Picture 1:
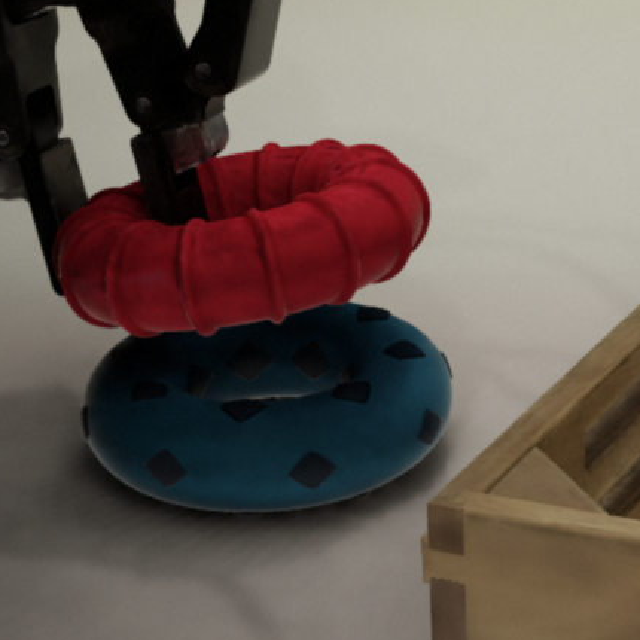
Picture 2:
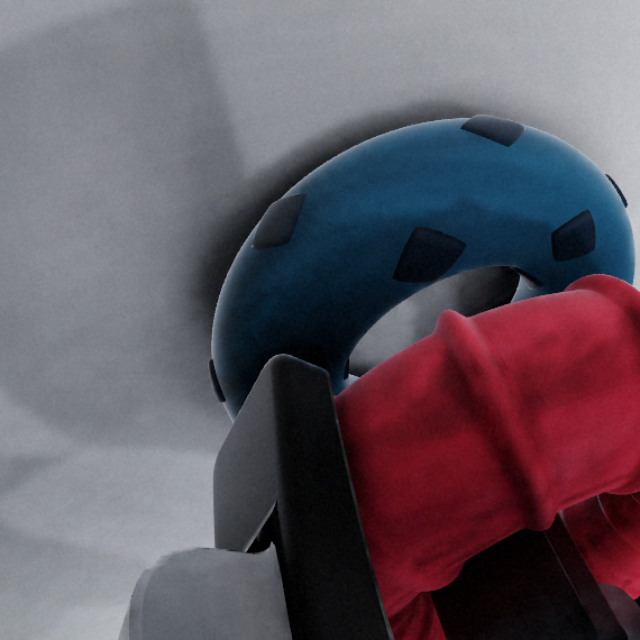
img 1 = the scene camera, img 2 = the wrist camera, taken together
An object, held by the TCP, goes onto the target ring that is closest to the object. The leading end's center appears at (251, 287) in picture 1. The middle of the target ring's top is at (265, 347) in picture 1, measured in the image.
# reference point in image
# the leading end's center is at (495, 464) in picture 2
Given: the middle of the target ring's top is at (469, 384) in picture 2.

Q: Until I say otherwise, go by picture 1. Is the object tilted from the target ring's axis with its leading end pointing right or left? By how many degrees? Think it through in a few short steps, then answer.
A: Leading end at (251, 287)
20 mm back along its center line: (237, 213)
If it were straight, that would be at (246, 214)
The difference has a component of 9.6 px left
At about 3.94 px/mm, that's 9.6 / 3.94 = 2.4 mm
Its tail end leans asin(2.4 / 20) = 7° that way, so its leading end points right
Final answer: 7 degrees right
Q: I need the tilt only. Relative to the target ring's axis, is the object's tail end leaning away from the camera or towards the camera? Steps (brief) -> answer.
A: Leading end at (251, 287)
20 mm back along its center line: (237, 213)
If it were straight, that would be at (246, 214)
The difference has a component of 2.4 px away from the camera
At about 1.31 px/mm, that's 2.4 / 1.31 = 1.8 mm
Its tail end leans asin(1.8 / 20) = 5° that way, so its leading end points towards the camera
Final answer: away
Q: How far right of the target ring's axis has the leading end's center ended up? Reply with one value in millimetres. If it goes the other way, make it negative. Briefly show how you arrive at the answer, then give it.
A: Leading end at (251, 287), target ring at (265, 347)
Gap along the axis ≈ 17.9 mm
Pushed straight on, it lands at (256, 351)
Its miss has a component of 8.9 px left
Scale that way ≈ 3.86 px/mm
Offset = 8.9 / 3.86 = 2.3 mm
Final answer: -2.3
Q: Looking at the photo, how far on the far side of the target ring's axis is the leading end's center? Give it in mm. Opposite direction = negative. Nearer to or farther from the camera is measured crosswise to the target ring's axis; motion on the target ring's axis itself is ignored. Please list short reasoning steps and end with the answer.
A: Picture 1: leading end at (251, 287), target ring at (265, 347)
Picture 2: leading end at (495, 464), target ring at (469, 384)
Let g be the gap along the axis, d the offset away from picture 1's camera, and s the offset to the right in picture 1
s ≈ -2.3 mm
In picture 1 it looks 15.6 mm out along the axis: 0.92 g + 0.38 d = 15.6
In picture 2 it looks 15.6 mm out along the axis: 0.86 g - 0.38 d + 0.33 s = 15.6
Solving: g = 18.0 mm, d = -2.4 mm
Final answer: -2.4
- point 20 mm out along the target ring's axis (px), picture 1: (260, 275)
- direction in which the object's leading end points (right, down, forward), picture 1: [0.17, 0.95, 0.26]
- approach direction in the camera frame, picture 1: [0.04, 0.94, 0.34]
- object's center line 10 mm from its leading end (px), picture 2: (516, 507)
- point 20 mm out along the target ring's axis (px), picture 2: (515, 464)
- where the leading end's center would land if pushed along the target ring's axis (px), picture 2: (455, 393)
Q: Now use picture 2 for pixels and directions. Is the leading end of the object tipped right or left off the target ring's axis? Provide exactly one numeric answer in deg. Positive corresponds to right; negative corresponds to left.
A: 2
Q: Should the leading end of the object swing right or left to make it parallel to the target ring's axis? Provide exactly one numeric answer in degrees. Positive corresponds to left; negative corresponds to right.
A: 2
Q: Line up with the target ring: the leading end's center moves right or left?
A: right
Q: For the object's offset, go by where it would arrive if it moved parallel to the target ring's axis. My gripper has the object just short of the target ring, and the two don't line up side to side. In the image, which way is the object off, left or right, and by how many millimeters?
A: Left, 3.4 mm
